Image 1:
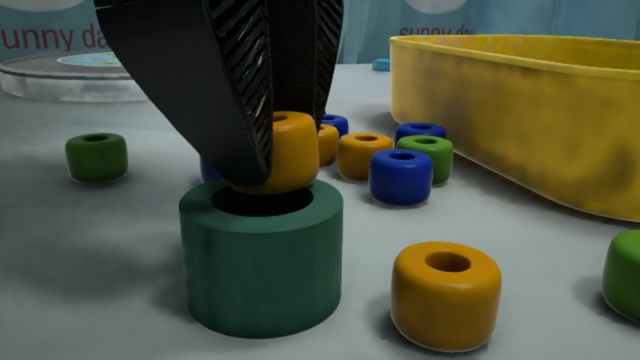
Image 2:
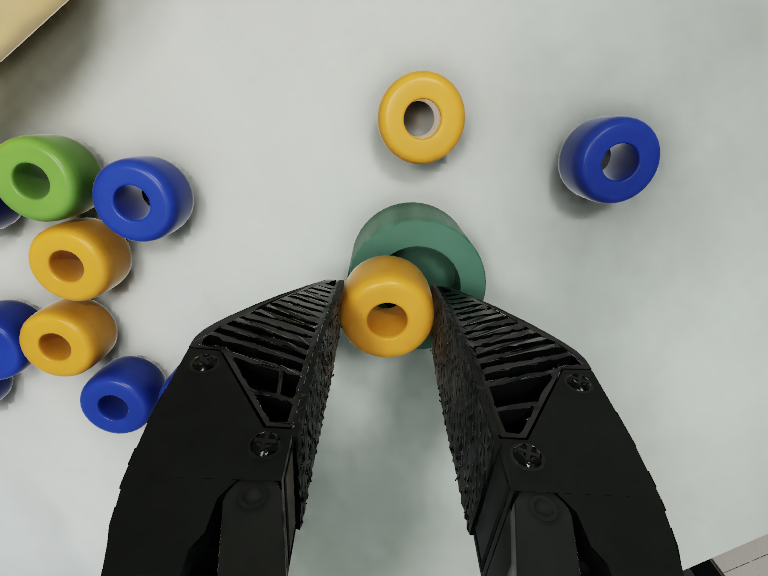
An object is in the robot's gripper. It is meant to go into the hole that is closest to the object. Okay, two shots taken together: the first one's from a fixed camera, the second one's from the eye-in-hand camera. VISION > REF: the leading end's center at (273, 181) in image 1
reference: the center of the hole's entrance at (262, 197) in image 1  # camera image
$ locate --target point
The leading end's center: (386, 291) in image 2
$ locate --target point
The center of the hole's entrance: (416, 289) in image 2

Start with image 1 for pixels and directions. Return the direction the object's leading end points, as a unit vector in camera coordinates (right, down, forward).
[0.07, 0.95, 0.30]
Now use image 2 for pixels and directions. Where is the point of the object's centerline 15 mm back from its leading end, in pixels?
(387, 314)
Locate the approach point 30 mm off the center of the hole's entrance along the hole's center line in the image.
(425, 330)
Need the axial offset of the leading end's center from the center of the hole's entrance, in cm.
0.13 cm
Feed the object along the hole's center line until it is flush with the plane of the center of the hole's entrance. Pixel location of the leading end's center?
(386, 290)
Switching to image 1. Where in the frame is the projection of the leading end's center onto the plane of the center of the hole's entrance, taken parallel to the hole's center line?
(273, 185)
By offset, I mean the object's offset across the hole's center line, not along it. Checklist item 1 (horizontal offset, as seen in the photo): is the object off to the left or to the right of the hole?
Right
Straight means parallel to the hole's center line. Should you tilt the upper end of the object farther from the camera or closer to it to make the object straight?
closer
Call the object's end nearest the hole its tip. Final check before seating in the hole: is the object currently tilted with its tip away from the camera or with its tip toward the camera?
It is tilted with its tip 2° toward the camera.
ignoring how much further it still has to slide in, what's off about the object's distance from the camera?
it's too far
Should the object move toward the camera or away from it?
toward
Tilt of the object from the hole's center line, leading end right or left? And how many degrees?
right, 4°
